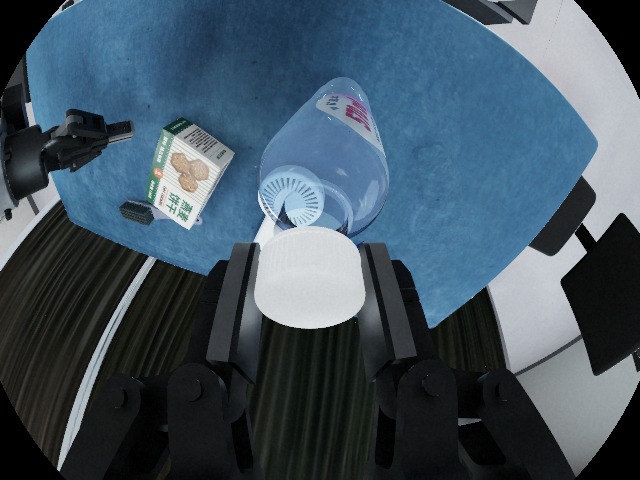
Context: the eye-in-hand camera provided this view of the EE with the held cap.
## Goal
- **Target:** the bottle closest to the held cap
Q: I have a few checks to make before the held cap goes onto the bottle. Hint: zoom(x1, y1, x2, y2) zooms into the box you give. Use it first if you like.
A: zoom(250, 120, 470, 340)
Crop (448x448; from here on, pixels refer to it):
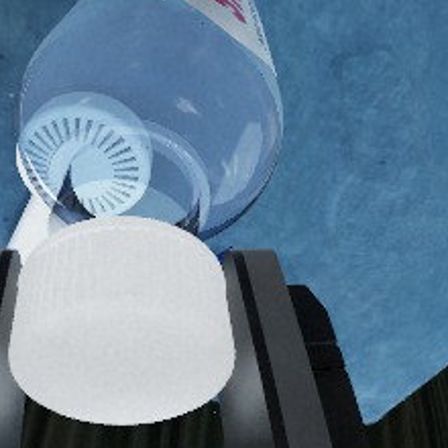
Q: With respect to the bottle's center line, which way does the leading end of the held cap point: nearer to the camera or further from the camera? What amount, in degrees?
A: further, 3 deg
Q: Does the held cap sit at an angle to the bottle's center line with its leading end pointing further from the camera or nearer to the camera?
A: further
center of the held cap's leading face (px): (121, 295)
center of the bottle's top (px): (125, 199)
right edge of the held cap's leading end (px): (220, 305)
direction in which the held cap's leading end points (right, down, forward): [-0.03, -0.68, 0.73]
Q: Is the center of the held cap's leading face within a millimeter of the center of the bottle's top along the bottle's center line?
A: no
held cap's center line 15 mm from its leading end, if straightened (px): (105, 378)
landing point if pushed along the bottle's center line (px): (140, 203)
